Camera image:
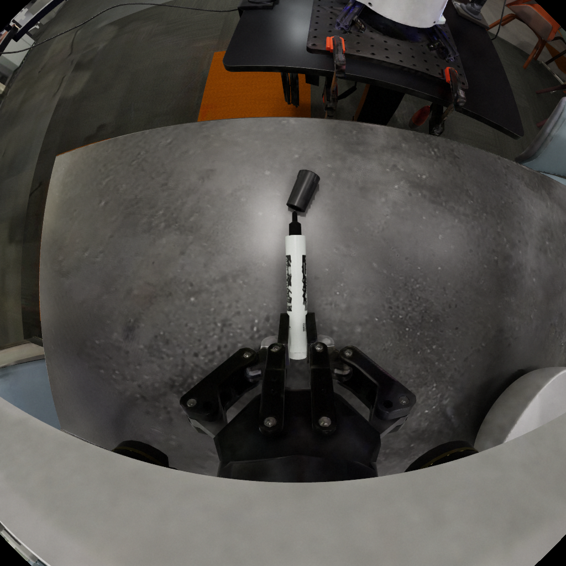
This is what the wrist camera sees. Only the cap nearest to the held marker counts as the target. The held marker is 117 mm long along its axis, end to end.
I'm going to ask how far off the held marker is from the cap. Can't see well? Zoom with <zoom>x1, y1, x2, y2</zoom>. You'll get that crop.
<zoom>250, 180, 350, 280</zoom>
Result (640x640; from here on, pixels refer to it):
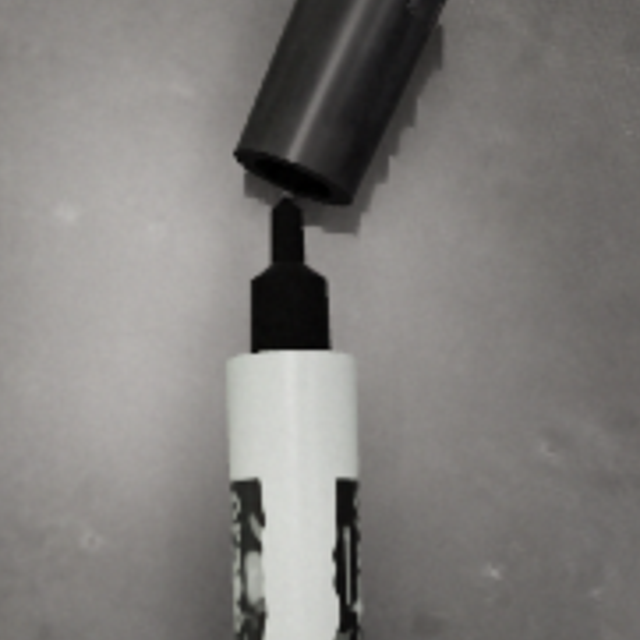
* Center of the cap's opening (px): [292, 178]
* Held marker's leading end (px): [285, 194]
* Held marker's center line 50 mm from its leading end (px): [297, 597]
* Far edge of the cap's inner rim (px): [289, 187]
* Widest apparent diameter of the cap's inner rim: 84 px
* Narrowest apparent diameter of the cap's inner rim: 19 px
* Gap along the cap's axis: 2.8 mm
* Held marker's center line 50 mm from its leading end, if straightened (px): [128, 565]
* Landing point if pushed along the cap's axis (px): [294, 174]
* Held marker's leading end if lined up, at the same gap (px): [284, 198]

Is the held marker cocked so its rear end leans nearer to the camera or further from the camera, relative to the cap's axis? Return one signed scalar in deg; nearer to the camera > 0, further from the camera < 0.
2.7

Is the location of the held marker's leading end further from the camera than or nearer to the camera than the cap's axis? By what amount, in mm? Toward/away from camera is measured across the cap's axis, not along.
Nearer, 2.0 mm

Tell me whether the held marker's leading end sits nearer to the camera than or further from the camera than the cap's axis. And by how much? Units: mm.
Nearer, 2.0 mm
